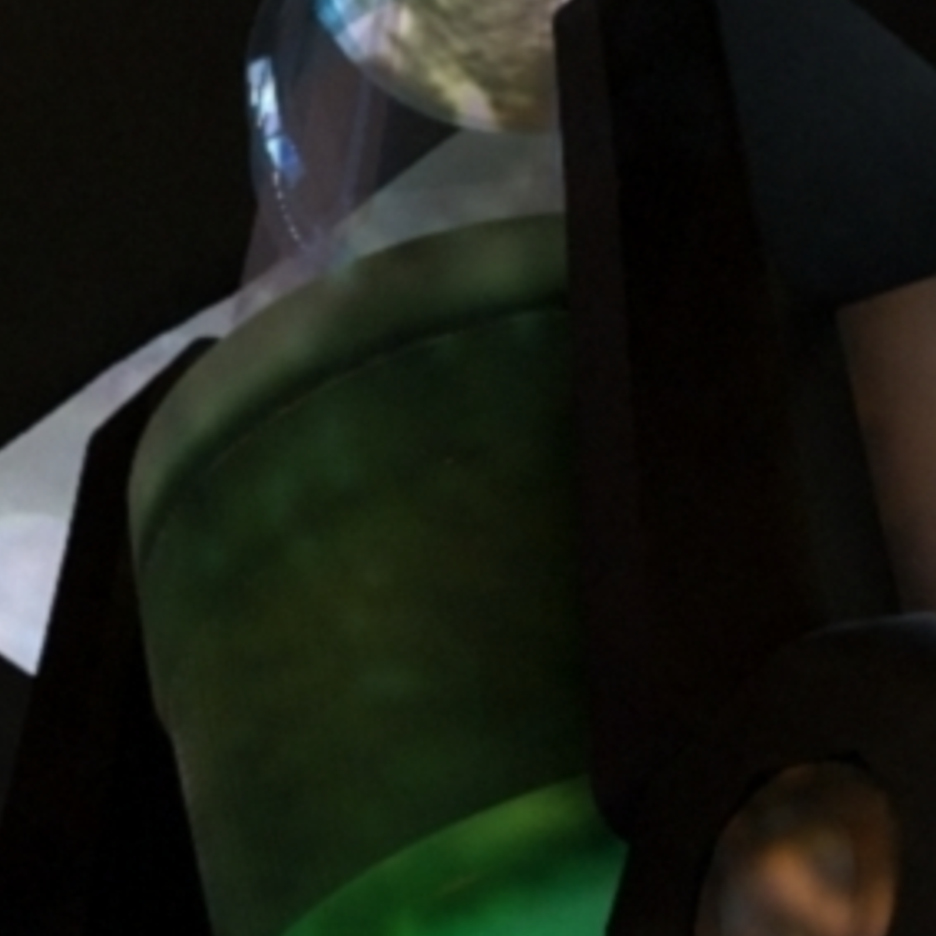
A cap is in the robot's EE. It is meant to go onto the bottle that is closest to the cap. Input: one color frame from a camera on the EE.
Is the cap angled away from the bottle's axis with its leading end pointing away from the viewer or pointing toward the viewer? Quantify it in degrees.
Toward, 11 degrees

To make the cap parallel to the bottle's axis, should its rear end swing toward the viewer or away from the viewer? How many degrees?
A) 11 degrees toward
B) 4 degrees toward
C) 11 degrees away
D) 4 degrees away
A

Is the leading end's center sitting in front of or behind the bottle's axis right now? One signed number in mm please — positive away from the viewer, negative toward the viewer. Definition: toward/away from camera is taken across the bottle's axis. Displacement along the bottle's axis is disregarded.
-2

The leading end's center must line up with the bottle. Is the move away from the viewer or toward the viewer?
Away

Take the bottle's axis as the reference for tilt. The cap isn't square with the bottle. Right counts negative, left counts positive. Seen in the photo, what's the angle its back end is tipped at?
-19°

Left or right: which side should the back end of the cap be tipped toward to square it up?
Left
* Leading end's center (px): (470, 436)
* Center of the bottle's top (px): (490, 379)
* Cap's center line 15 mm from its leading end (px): (592, 825)
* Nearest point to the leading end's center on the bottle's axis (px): (483, 474)
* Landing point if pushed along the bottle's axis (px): (478, 342)
